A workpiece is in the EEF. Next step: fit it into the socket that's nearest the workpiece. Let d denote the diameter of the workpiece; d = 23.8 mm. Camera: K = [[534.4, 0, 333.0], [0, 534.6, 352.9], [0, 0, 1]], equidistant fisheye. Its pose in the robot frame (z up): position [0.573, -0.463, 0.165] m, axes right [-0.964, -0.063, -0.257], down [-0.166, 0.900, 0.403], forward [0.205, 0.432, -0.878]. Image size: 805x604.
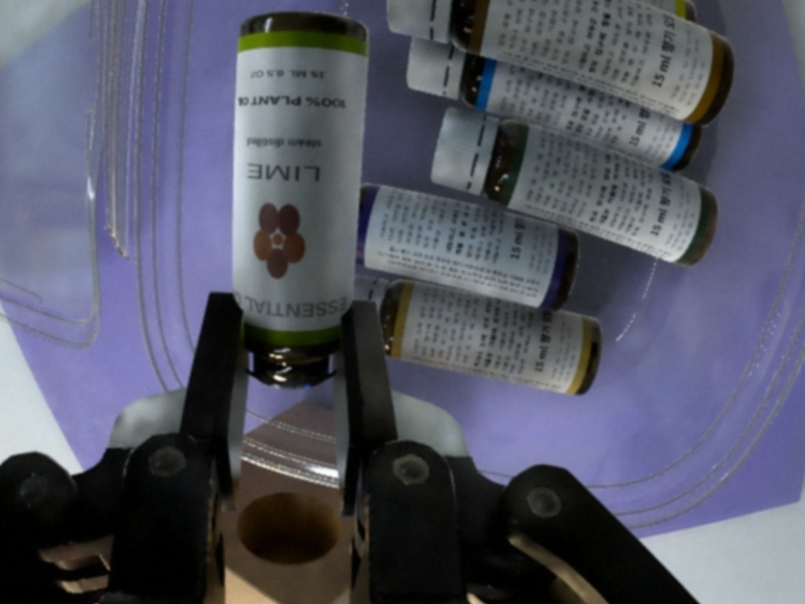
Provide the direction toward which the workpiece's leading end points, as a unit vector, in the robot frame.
[-0.02, 1.00, 0.03]

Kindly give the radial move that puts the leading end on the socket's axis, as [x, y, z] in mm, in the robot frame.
[0.3, 0.0, -2.3]

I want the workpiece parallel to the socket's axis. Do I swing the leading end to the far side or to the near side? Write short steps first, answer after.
If it were straight, the workpiece would be seen about 62° from end-on
It's seen about 64° from end-on
Its back end leans 64 - 62 = 2° to the far side, so its leading end points to the near side
=> far side

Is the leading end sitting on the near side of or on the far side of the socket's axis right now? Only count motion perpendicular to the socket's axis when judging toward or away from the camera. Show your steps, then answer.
Leading end at [290, 371], socket at [288, 525]
Gap along the axis ≈ 46.9 mm
Pushed straight in, it lands at [287, 531]
Its miss has a component of 6.0 px to the near side
Scale that way ≈ 2.65 px/mm
Offset = 6.0 / 2.65 = 2.3 mm
=> near side

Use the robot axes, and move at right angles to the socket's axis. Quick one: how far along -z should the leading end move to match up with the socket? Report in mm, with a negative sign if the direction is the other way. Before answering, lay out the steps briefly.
Move right ≈ 0.4 mm, along [-0.95, 0.00, -0.31]
Move to the far side ≈ 2.3 mm, along [0.31, 0.00, -0.95]
z: 0.4 × -0.31 + 2.3 × -0.95 = -2.3 mm
=> 2.3
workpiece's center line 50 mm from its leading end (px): [299, 126]
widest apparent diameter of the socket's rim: 104 px
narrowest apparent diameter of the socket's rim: 72 px
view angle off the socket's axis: 46°
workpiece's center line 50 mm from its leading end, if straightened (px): [301, 126]
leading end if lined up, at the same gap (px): [292, 366]
